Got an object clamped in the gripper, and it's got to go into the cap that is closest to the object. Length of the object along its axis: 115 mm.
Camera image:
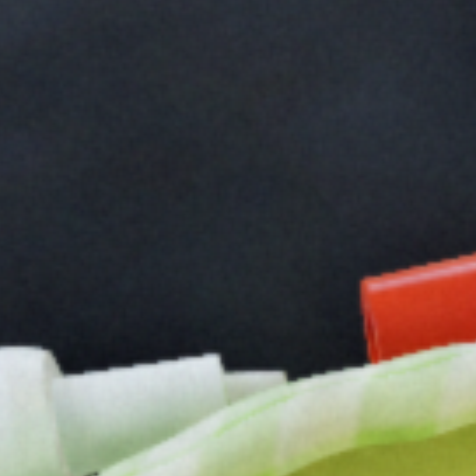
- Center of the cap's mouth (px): (375, 360)
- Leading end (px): (286, 380)
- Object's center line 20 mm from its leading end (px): (87, 423)
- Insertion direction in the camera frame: [0.98, -0.17, 0.06]
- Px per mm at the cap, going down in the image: 10.1
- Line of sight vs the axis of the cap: 86°
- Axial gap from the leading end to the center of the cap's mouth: 9 mm
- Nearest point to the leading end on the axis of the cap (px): (285, 375)
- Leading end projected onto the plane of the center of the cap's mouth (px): (374, 365)
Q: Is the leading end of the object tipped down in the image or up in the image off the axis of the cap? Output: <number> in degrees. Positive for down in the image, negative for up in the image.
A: -2
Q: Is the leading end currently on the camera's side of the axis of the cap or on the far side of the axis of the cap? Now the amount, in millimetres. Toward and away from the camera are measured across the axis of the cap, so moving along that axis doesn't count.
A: Can't tell exactly from this view: probably between 15 mm to the camera's side and 5 mm to the far side. A closer look or another angle would help.
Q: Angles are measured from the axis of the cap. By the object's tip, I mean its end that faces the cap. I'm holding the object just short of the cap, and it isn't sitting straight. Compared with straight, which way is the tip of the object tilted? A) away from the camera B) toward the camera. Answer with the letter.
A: A
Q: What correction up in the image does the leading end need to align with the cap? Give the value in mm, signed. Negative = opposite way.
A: 1
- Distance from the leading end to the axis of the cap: 2 mm
